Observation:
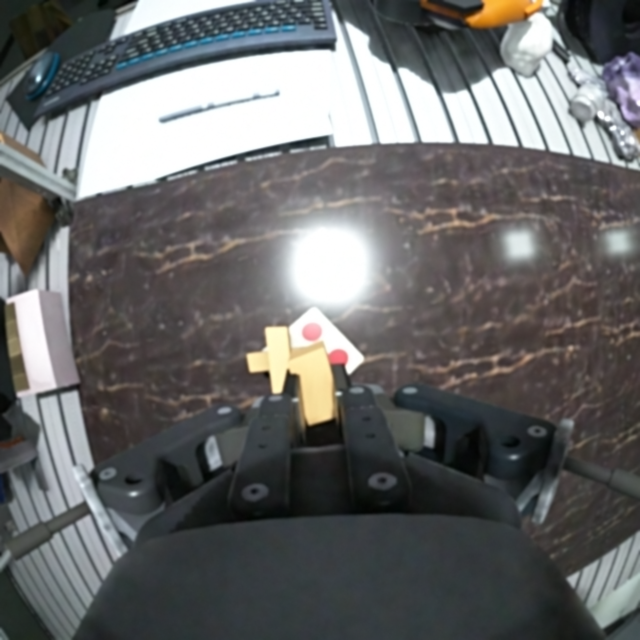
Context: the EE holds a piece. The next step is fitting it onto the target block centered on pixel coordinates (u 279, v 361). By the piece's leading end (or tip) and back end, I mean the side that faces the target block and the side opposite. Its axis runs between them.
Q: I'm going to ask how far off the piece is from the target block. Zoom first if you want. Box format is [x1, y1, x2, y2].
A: [240, 280, 430, 470]
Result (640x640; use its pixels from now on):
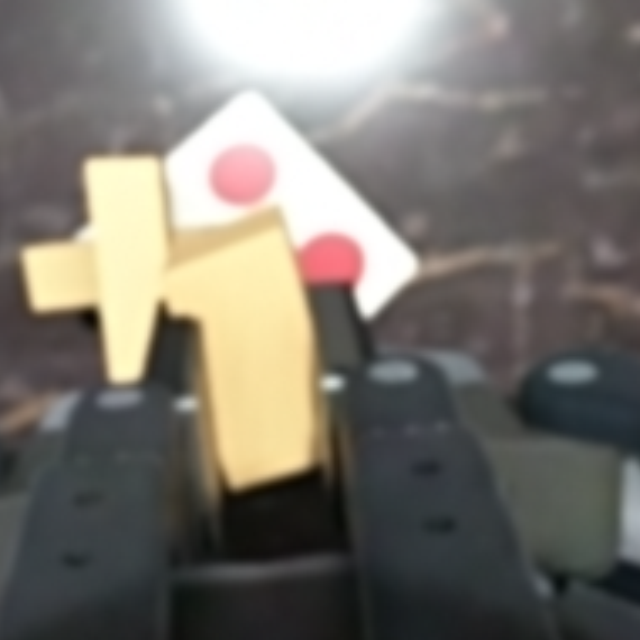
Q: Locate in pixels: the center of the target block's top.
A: [133, 274]
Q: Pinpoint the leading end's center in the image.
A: [257, 325]
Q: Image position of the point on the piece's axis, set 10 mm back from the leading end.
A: [256, 352]
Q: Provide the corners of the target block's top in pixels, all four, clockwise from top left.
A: [85, 162], [157, 154], [182, 384], [111, 389]
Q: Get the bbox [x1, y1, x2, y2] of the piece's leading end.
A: [169, 200, 339, 439]
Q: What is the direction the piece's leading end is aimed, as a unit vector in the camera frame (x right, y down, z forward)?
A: [0.00, -0.22, 0.98]
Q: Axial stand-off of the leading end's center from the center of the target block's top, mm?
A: Can't tell exactly when looking along the axis: about 28 to 49 mm. A side view would help.
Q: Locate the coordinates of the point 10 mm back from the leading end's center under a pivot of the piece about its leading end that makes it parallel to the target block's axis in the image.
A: [256, 336]
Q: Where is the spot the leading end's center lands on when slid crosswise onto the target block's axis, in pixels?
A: [107, 295]
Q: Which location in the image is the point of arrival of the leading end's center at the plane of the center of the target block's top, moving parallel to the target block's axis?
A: [260, 299]
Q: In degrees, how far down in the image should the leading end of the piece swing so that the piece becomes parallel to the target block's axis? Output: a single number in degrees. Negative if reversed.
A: 13.8
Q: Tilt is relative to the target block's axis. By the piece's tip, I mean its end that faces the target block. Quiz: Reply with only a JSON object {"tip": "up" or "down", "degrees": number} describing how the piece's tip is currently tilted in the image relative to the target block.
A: {"tip": "up", "degrees": 13.8}
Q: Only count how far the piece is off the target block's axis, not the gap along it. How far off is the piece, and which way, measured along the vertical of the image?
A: 4 mm toward the bottom
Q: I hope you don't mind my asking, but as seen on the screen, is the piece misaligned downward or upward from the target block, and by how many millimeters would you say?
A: Downward, 4 mm
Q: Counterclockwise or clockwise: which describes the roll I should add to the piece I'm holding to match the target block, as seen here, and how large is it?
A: Clockwise, 9.9°.
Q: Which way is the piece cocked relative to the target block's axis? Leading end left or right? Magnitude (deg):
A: 0.4 degrees left
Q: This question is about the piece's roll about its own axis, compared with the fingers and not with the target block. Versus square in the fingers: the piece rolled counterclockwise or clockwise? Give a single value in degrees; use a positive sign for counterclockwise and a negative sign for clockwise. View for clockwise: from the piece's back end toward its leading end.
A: 10.4
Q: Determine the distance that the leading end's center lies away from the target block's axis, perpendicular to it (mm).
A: 23
